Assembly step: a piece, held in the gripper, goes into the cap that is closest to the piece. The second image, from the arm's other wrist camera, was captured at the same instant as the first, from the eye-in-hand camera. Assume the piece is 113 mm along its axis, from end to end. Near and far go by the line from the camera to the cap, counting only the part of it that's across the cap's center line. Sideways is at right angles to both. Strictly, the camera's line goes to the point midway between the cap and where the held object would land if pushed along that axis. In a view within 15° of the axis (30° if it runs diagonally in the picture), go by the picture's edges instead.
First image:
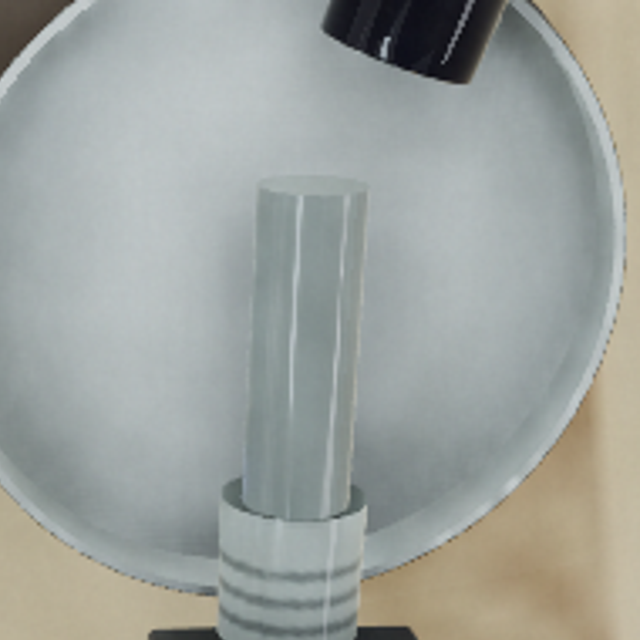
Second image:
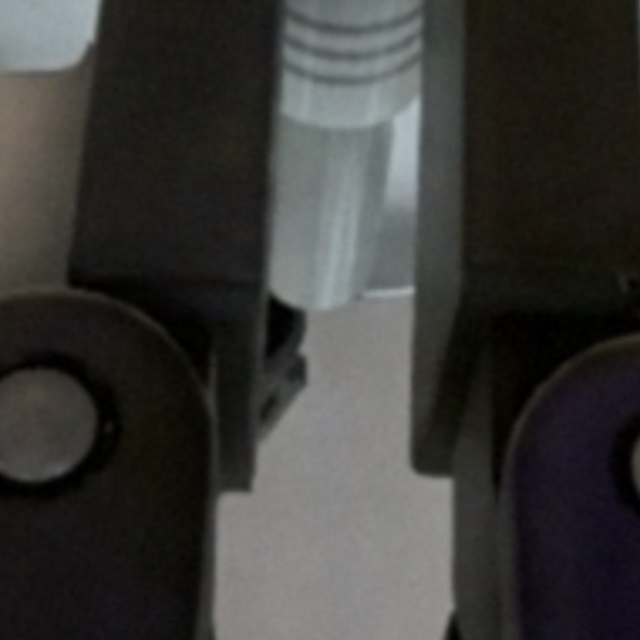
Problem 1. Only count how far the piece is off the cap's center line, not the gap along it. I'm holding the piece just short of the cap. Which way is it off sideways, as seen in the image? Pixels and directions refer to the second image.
Right.
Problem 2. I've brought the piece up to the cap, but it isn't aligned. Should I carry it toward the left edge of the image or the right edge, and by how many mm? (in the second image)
The left edge, 3 mm
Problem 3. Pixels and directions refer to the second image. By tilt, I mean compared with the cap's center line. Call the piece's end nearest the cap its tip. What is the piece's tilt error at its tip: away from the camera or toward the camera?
The tip is off by 12.2° away from the camera.
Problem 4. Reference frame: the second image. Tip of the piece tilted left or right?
Right
